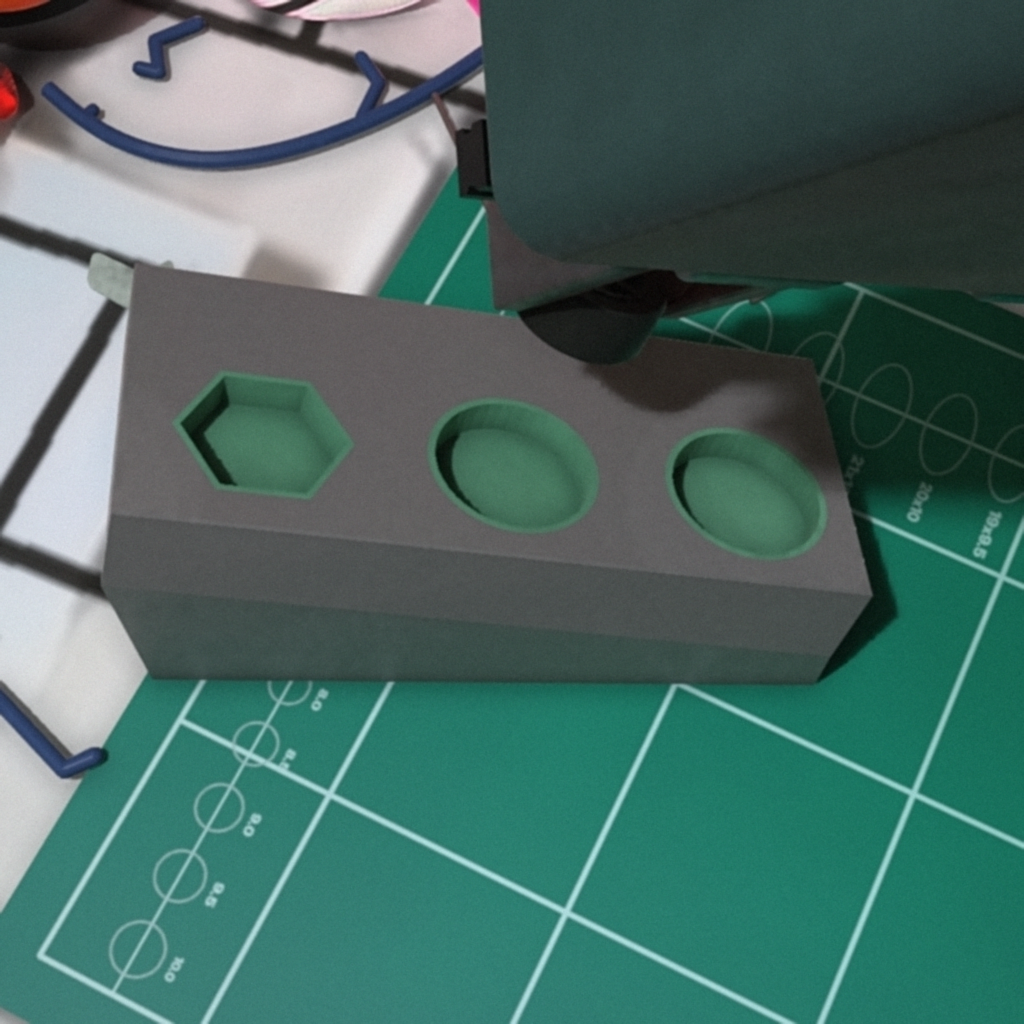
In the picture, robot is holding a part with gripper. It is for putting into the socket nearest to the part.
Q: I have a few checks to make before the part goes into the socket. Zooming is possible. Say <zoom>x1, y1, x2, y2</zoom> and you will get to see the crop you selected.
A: <zoom>230, 200, 640, 610</zoom>
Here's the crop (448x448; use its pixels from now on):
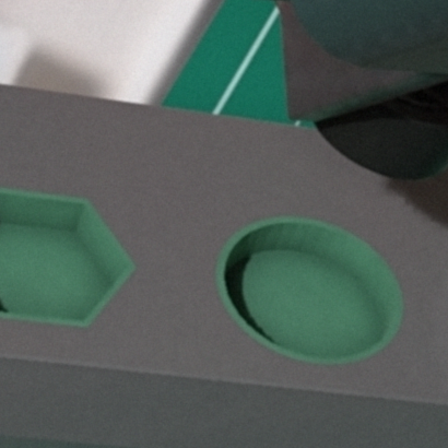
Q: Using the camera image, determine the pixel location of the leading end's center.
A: (377, 130)
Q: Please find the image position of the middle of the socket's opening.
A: (310, 288)
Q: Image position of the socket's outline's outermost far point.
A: (333, 231)
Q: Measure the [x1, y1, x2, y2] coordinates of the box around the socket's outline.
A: [224, 222, 395, 357]
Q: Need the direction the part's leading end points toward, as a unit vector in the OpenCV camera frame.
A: [-0.40, 0.69, 0.60]
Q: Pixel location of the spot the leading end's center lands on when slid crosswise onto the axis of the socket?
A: (363, 155)
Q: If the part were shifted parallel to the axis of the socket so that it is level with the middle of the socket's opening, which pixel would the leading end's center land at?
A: (324, 262)
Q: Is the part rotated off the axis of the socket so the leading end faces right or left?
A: Left
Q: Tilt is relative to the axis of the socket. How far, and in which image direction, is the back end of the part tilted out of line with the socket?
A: 6° to the right
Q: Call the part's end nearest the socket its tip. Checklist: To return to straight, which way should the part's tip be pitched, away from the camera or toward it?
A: The tip should be pitched 10° away from the camera.
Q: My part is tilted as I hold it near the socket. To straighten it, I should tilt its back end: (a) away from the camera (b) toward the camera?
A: b
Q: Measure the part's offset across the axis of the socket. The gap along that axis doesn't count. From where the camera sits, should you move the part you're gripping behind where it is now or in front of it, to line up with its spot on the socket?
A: In front
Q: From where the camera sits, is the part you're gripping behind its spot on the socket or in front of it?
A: Behind
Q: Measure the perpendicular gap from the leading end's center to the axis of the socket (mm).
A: 6.6 mm
